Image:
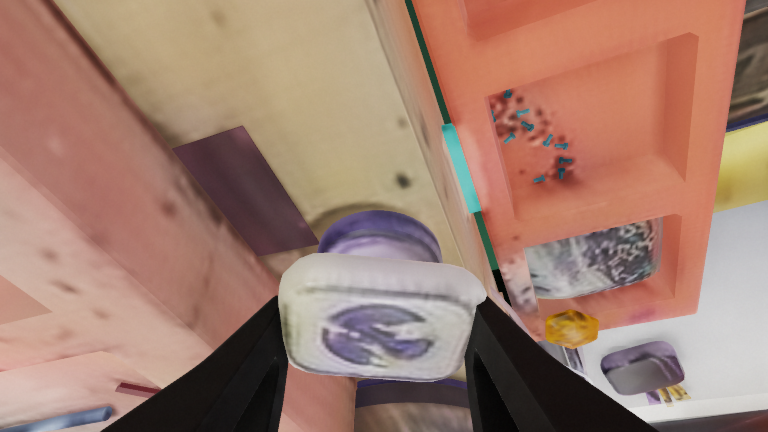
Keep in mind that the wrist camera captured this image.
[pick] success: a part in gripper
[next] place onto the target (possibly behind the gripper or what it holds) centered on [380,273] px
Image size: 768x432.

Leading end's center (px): [379, 304]
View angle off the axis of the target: 51°
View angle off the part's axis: 53°
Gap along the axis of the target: 0.013 m
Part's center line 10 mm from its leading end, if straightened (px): [378, 339]
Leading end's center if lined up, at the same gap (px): [379, 312]
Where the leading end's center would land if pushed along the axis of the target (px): [379, 264]

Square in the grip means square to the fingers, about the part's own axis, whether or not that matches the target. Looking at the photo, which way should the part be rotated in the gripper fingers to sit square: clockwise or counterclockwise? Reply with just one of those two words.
counterclockwise

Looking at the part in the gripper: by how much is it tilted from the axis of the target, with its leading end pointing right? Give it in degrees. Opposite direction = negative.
0

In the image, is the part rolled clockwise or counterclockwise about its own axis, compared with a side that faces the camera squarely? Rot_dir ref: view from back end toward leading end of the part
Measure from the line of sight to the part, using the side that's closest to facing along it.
Clockwise

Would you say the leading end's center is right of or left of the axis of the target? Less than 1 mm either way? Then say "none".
none

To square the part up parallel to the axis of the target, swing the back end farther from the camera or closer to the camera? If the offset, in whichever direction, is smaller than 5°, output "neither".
neither

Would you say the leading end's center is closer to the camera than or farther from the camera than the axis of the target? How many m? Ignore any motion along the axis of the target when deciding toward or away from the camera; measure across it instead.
Closer, 0.004 m

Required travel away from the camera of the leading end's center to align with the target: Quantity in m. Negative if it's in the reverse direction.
0.004
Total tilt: 1°
